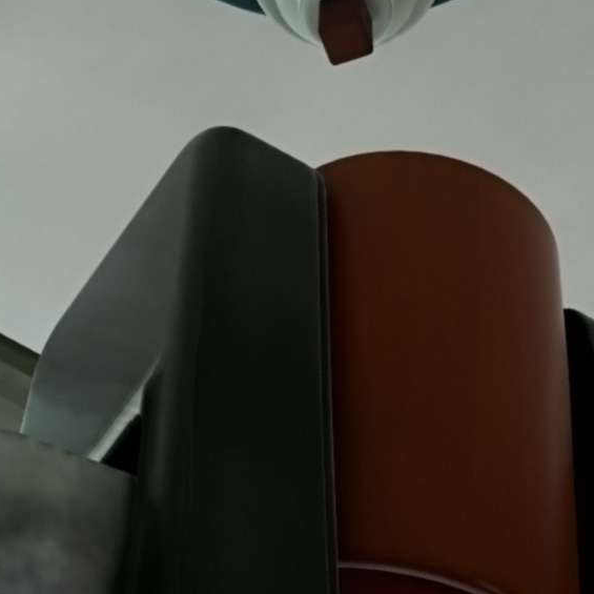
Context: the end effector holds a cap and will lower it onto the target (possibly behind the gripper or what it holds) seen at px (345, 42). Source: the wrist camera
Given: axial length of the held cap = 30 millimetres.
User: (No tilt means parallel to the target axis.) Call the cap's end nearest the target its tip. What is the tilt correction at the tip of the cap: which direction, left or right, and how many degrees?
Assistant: Left, 7°
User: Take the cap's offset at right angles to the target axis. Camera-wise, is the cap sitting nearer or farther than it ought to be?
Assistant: farther
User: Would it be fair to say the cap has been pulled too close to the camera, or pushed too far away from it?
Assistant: pushed
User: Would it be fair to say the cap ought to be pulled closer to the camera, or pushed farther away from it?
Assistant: pulled
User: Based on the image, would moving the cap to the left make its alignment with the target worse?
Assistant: No
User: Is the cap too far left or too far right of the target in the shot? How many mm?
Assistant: Right, 3.7 mm
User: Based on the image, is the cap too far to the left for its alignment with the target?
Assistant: No
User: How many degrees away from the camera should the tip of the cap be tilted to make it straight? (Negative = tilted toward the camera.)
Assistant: 14°
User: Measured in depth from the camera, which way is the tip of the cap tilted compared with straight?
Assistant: Toward the camera
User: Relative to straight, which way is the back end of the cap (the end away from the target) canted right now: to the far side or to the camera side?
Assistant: Far side
